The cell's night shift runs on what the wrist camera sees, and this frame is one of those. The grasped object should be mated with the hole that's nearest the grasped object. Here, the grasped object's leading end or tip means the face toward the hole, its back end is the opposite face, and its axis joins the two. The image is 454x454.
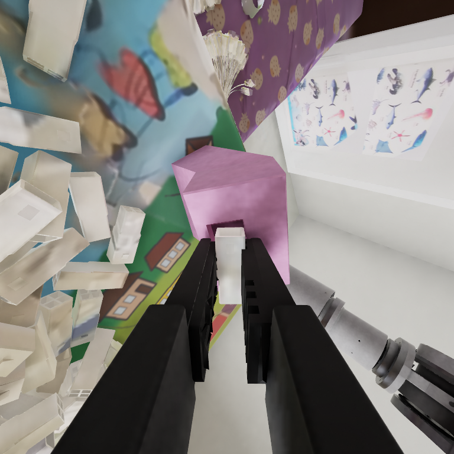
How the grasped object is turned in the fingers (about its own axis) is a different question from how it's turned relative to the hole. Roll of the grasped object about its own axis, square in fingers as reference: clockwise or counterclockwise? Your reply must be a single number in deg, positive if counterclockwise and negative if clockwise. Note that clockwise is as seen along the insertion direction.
1

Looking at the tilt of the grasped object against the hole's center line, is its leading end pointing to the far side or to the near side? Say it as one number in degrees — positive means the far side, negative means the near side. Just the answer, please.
15

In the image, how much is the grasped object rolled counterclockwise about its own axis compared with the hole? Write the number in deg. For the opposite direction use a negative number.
-10

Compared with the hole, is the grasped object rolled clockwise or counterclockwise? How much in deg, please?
clockwise, 10°

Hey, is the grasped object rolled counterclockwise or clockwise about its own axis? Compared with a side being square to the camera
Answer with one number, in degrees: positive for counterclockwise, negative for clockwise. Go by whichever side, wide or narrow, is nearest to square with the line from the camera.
2

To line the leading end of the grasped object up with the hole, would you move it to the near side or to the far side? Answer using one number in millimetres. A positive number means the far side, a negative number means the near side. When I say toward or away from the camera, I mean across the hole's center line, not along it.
0

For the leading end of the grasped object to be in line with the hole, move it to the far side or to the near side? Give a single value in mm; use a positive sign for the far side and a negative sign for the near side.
0

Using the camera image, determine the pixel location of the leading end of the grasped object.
(230, 259)

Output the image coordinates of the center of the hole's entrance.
(232, 253)

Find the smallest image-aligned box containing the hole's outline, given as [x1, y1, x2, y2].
[205, 219, 253, 280]

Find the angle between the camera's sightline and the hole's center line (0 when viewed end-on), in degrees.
41°

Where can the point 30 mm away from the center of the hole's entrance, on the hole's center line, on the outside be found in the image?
(229, 329)

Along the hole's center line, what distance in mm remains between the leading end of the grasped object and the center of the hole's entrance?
3 mm

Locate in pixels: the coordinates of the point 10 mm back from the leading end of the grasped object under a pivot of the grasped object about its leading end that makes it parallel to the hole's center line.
(230, 279)

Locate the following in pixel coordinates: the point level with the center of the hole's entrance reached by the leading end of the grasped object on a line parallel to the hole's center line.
(231, 253)

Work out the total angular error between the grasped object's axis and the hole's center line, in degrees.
15°
